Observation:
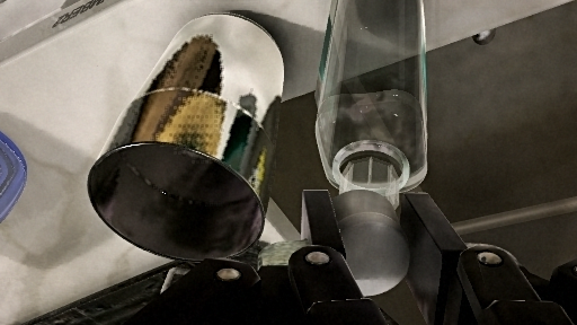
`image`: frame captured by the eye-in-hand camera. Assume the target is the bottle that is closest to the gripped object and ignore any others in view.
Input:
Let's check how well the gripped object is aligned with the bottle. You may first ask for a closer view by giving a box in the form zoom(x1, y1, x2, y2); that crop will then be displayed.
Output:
zoom(270, 145, 450, 325)
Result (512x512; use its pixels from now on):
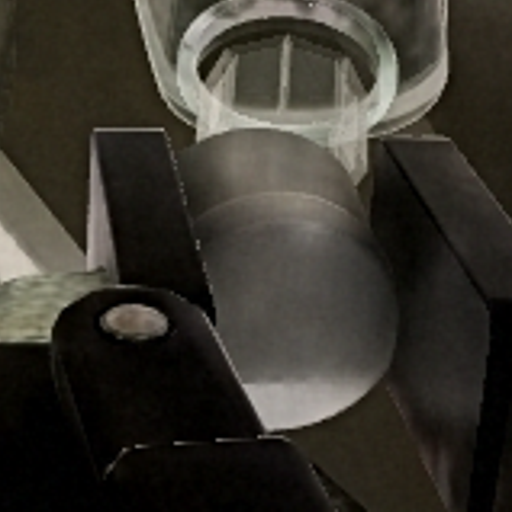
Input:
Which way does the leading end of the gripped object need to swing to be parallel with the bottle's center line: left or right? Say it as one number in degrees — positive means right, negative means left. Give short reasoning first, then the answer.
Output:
Leading end at (247, 226)
10 mm back along its center line: (264, 280)
If it were straight, that would be at (241, 305)
The difference has a component of 21.0 px right
At about 10.43 px/mm, that's 21.0 / 10.43 = 2.0 mm
Its back end leans asin(2.0 / 10) = 12° that way, so its leading end points left
Answer: 12
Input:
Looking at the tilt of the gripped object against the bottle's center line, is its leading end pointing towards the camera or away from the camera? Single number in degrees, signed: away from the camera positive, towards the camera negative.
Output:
20
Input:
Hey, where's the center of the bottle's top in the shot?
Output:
(279, 165)
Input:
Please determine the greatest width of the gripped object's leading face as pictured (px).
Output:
229
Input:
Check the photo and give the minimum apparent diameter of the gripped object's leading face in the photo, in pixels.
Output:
192
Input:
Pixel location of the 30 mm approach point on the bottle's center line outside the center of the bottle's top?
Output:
(263, 404)
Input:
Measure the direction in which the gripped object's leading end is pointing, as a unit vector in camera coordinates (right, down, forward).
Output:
[-0.06, -0.43, 0.90]
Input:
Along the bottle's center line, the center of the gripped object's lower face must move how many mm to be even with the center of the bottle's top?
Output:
10.0 mm
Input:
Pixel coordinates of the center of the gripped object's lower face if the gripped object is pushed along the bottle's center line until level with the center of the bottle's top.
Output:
(253, 152)
